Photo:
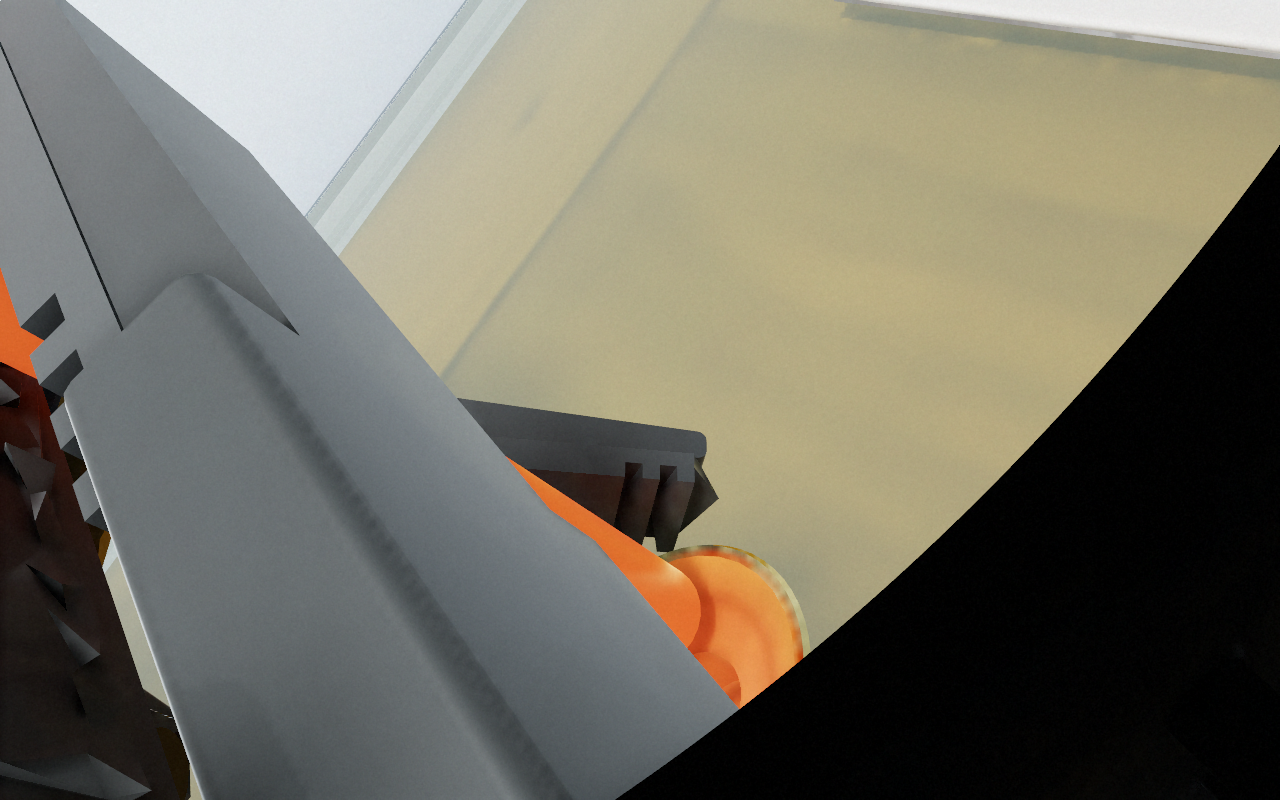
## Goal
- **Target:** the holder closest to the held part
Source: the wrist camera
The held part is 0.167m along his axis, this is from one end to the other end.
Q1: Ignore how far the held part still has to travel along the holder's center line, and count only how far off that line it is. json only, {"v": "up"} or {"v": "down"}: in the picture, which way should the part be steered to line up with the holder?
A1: {"v": "down"}
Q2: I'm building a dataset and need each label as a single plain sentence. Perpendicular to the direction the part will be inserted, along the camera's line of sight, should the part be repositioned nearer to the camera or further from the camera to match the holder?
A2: It should be repositioned nearer to the camera.
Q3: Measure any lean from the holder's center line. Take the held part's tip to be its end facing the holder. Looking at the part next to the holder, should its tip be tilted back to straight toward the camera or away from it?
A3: Its tip should be tilted back toward the camera.
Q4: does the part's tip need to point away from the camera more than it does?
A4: no
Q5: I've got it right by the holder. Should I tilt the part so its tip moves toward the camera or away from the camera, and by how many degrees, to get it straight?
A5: Tip toward the camera, 16°
